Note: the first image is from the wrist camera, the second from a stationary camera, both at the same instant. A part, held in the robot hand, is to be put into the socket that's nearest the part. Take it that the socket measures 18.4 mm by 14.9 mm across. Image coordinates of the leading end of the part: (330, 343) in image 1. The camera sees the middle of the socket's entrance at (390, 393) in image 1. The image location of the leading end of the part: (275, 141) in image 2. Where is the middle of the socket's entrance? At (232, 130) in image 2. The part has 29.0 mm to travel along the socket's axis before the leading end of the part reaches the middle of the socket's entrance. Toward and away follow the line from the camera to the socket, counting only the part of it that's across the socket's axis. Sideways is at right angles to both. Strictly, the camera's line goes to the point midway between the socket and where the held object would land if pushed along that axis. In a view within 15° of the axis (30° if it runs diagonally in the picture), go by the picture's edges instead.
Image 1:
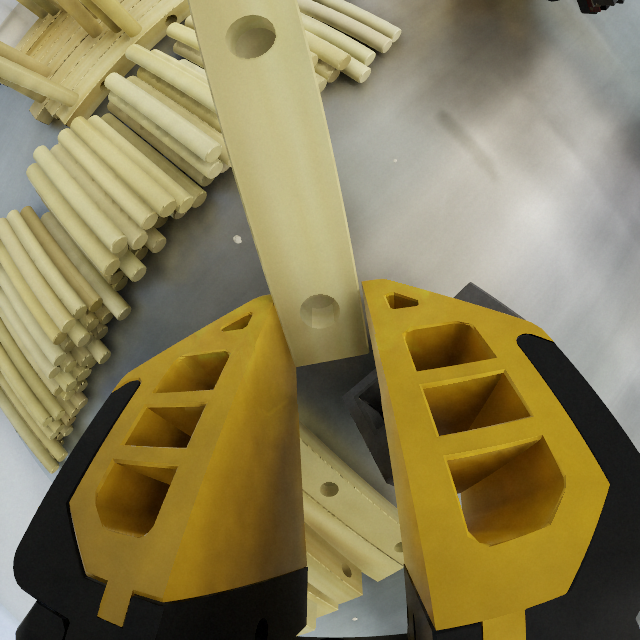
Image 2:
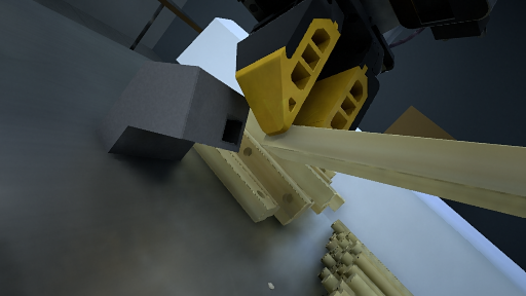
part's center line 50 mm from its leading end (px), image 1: (276, 126)
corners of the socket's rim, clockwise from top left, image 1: (358, 396), (402, 358), (426, 389), (377, 430)
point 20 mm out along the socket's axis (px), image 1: (353, 361)
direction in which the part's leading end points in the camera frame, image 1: [0.21, 0.81, 0.54]
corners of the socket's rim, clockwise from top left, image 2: (228, 115), (242, 122), (236, 144), (221, 140)
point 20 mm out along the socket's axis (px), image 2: (261, 136)
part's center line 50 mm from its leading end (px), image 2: (351, 154)
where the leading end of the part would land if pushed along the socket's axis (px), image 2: (232, 131)
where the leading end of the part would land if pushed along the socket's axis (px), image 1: (388, 393)
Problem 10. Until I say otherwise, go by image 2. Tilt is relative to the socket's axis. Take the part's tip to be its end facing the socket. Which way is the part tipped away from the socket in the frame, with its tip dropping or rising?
dropping
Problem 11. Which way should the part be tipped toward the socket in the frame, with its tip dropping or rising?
rising
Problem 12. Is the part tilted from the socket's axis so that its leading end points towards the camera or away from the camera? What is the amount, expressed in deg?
away, 27.9°
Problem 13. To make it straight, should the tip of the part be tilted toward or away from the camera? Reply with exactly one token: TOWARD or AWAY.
TOWARD
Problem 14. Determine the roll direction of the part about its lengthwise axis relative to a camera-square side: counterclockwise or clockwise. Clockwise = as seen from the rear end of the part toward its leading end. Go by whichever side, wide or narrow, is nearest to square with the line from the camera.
clockwise
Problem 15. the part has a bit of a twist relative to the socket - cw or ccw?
cw
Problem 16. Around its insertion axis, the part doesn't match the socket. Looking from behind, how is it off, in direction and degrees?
Clockwise by 15.0°
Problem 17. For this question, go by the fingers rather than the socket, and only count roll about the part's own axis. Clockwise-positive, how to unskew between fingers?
+3.7°
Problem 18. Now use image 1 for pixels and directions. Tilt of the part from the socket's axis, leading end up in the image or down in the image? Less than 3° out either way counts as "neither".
down
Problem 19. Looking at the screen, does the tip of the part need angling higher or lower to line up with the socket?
Higher
